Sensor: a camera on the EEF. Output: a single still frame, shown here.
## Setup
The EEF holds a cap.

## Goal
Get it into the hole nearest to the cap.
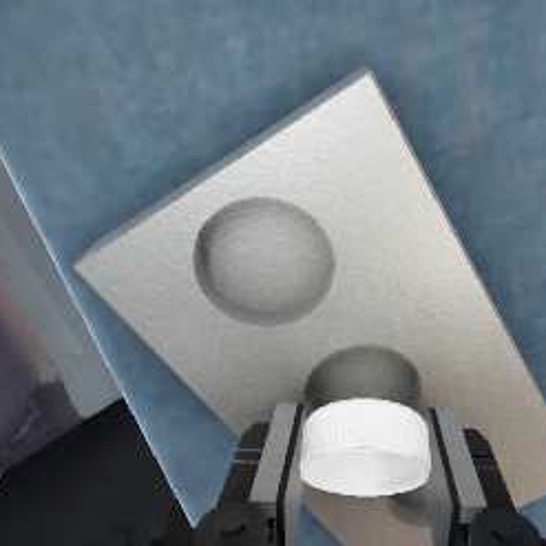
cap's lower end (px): [365, 424]
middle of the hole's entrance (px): [363, 395]
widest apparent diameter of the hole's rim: 119 px
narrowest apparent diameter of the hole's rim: 95 px
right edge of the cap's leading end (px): [425, 423]
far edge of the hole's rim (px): [369, 440]
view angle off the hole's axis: 37°
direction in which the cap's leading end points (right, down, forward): [0.01, -0.80, 0.60]
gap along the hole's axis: 12.2 mm
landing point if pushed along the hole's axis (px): [361, 395]
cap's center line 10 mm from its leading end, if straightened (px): [369, 451]

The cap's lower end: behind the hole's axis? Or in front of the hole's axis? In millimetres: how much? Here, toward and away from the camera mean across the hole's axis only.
0.1 mm in front

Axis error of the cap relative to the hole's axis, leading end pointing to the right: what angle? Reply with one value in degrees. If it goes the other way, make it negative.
8

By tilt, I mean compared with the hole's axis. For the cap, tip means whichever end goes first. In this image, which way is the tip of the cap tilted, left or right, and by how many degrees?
Right, 8 degrees

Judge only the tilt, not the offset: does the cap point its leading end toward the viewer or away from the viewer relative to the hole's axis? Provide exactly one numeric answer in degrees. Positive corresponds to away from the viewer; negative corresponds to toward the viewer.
-24

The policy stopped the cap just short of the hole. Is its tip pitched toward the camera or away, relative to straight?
Its tip is pitched toward the camera.
